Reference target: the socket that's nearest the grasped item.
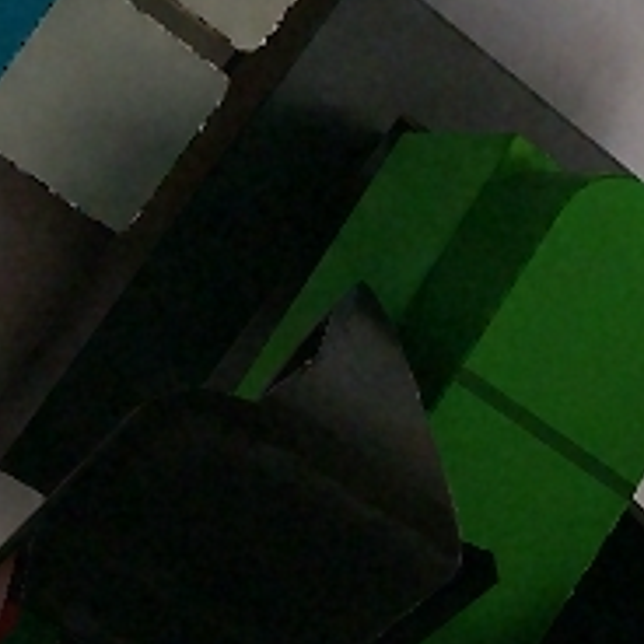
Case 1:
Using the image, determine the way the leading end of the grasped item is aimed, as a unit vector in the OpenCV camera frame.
[-0.34, -0.13, 0.93]

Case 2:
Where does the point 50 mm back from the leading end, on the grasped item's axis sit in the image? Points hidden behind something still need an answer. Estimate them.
[516, 422]

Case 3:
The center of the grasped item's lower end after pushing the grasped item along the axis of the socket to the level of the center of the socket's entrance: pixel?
[346, 337]

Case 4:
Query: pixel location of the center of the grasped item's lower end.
[368, 361]

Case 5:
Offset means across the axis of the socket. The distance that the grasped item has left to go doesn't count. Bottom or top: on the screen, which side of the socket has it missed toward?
top

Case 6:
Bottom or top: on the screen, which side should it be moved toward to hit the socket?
bottom

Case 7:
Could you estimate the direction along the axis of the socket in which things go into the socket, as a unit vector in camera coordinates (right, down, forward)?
[-0.28, -0.29, 0.92]

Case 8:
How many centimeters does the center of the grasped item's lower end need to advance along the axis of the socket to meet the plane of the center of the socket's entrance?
1.2 cm

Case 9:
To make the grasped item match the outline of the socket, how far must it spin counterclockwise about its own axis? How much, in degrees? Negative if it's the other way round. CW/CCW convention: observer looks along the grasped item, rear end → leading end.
0

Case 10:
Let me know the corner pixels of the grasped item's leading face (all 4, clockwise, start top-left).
[405, 128], [553, 241], [333, 587], [171, 489]

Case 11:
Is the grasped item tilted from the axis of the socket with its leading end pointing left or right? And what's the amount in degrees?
Left, 4°

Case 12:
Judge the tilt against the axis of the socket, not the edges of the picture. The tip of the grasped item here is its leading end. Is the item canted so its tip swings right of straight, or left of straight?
Left

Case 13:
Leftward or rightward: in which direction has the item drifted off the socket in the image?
Leftward

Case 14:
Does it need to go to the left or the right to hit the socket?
right

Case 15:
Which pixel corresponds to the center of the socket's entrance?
[357, 345]

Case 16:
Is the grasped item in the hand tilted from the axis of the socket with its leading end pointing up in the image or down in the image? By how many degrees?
Down, 9°

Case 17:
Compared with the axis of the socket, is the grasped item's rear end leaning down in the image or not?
No

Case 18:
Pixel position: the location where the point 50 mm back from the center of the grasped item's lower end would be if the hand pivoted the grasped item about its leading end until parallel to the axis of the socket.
[490, 488]
